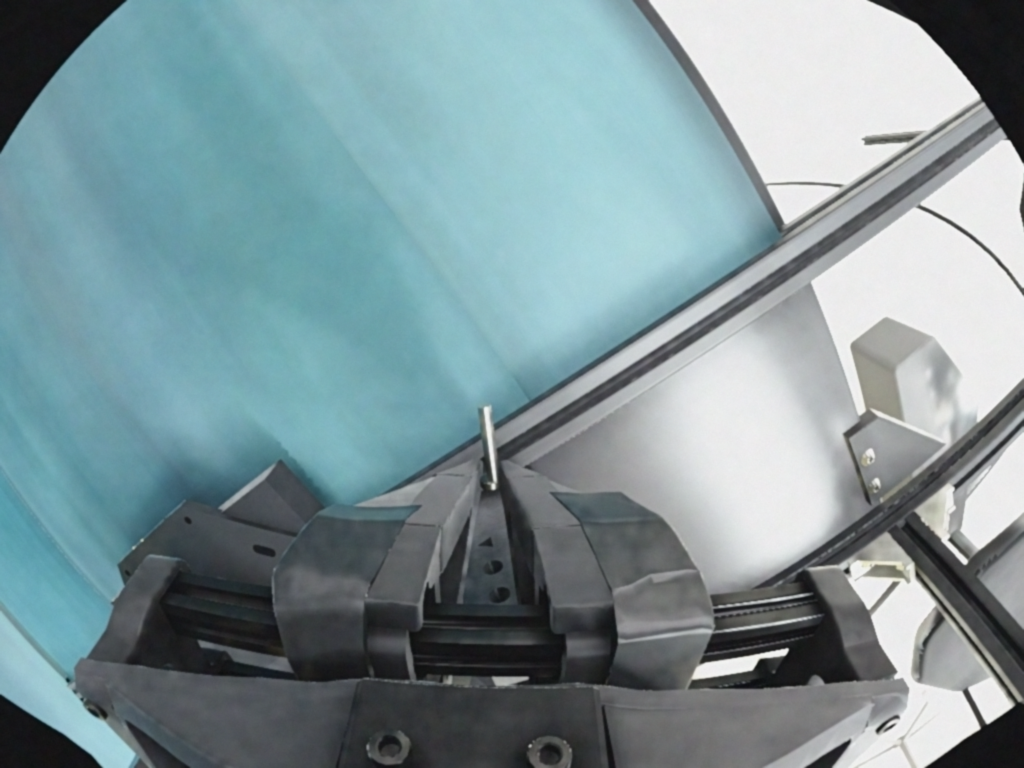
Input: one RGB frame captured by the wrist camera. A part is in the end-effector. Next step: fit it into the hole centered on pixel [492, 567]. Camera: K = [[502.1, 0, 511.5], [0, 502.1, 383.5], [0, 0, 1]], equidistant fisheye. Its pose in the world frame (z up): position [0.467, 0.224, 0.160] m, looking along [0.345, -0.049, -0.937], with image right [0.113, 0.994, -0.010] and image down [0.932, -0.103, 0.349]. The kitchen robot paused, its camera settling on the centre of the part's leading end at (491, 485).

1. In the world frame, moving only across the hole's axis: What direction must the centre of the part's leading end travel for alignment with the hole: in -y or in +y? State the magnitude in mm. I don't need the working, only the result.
-y, 7.5 mm
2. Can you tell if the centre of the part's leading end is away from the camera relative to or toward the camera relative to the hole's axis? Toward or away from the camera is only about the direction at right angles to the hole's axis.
away
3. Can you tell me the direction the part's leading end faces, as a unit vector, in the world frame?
[1.00, -0.01, 0.01]
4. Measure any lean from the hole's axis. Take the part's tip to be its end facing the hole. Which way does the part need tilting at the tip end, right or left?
Right
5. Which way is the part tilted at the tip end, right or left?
Left
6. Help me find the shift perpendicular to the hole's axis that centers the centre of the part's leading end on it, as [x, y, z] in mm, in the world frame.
[1.0, -7.5, 4.3]
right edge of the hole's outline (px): (502, 564)
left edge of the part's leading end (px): (480, 487)
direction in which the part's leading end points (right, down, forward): [0.10, 0.94, 0.33]
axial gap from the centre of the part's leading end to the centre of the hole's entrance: 30.5 mm
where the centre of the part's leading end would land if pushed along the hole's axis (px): (513, 555)
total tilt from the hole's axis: 8 degrees
